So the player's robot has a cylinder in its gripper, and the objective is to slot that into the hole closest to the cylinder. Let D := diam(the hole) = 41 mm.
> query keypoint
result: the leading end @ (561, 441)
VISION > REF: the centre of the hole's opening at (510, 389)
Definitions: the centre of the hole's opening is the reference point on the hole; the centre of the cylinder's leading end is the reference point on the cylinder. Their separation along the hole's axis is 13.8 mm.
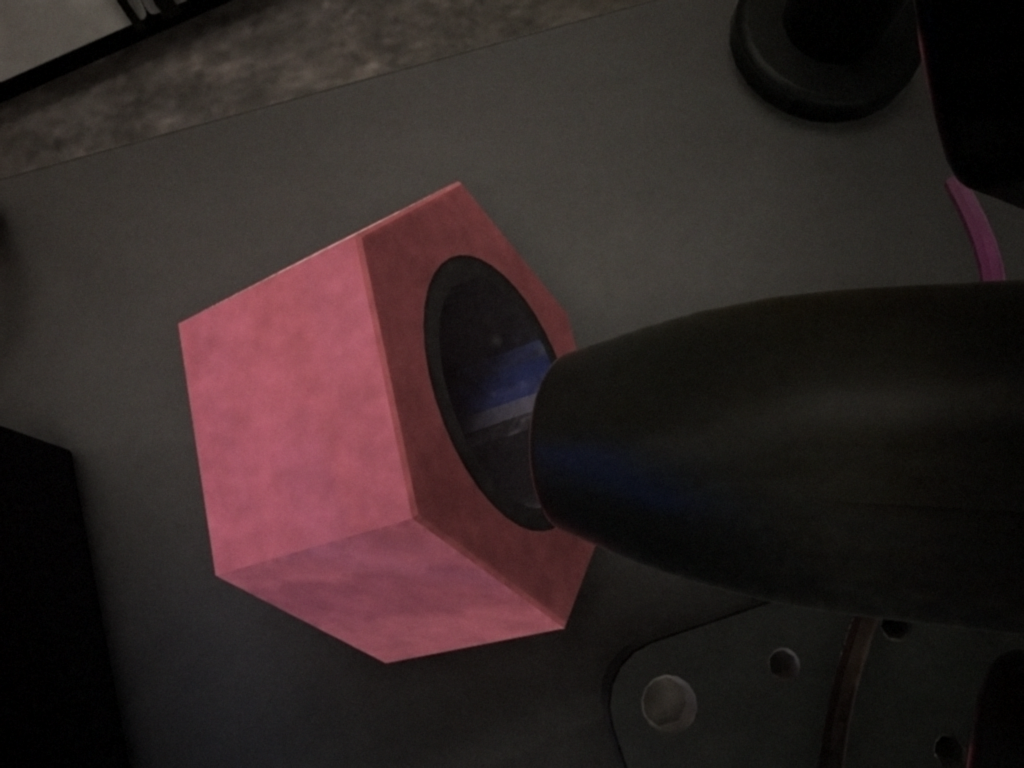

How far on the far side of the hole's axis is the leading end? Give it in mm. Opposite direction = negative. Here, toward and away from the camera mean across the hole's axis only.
-18
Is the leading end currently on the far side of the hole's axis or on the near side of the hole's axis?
near side
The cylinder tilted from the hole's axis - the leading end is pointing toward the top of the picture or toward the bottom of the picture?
up
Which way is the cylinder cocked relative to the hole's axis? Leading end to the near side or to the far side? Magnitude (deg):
far side, 2.1 deg
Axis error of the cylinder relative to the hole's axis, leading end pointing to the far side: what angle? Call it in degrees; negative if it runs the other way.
2.1
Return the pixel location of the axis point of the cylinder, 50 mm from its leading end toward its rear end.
(960, 454)
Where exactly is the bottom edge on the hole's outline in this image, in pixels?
(549, 504)
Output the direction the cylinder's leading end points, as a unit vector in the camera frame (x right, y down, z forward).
[-0.89, 0.00, 0.46]
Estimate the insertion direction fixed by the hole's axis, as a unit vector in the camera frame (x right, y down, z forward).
[-0.85, 0.30, 0.44]
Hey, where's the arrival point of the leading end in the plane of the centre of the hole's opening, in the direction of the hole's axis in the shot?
(481, 466)
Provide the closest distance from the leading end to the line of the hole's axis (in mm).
21 mm
